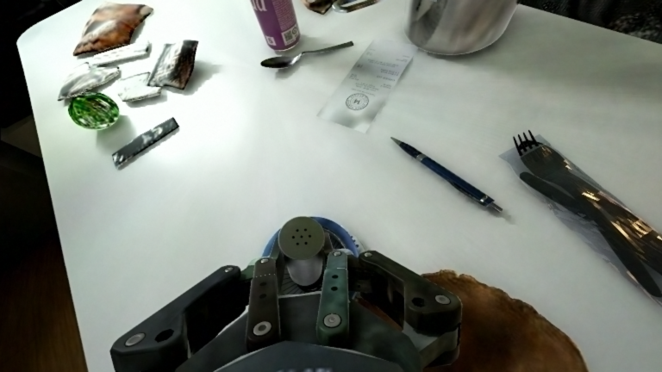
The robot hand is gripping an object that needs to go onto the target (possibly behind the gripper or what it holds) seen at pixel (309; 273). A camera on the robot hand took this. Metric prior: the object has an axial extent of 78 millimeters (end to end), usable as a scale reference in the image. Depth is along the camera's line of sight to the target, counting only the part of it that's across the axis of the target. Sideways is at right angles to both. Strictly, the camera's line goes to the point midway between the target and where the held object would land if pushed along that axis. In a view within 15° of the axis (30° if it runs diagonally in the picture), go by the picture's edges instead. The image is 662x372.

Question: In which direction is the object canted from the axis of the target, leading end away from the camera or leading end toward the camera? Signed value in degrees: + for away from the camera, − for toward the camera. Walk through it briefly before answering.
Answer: Leading end at [305, 268]
50 mm back along its center line: [303, 250]
If it were straight, that would be at [289, 259]
The difference has a component of 8.0 px toward the camera
At about 1.23 px/mm, that's 8.0 / 1.23 = 6.5 mm
Its rear end leans asin(6.5 / 50) = 7° that way, so its leading end points away from the camera
So: 7

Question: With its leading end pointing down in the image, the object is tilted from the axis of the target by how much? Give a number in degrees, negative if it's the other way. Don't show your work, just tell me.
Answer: 12

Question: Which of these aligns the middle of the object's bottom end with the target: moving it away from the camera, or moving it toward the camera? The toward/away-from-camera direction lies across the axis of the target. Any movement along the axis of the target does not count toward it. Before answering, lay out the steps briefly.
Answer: Leading end at [305, 268], target at [309, 273]
Gap along the axis ≈ 5.0 mm
Pushed straight on, it lands at [306, 268]
Its miss has a component of 4.0 px away from the camera
Scale that way ≈ 1.0 px/mm
Offset = 4.0 / 1.0 = 4.0 mm
So: toward

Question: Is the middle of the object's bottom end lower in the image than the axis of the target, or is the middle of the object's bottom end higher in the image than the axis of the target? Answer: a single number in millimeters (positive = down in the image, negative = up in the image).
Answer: -2.6
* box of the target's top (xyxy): [294, 257, 324, 290]
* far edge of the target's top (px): [296, 266]
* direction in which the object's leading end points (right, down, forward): [-0.06, 0.57, 0.82]
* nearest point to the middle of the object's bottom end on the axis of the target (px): [308, 272]
